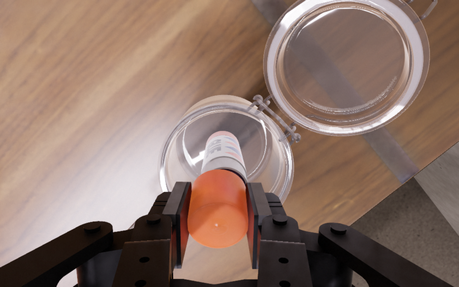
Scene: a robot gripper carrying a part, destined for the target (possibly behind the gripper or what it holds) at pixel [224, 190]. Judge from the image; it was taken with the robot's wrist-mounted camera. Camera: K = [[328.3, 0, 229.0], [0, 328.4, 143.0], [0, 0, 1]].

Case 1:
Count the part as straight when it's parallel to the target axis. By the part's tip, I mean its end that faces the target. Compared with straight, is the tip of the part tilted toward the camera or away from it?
The tip is tilted 15° toward the camera.
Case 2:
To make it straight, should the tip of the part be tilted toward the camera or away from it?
The tip should be tilted 15° away from the camera.
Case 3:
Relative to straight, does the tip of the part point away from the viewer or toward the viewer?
toward
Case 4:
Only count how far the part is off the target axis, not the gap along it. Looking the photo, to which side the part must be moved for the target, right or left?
Right
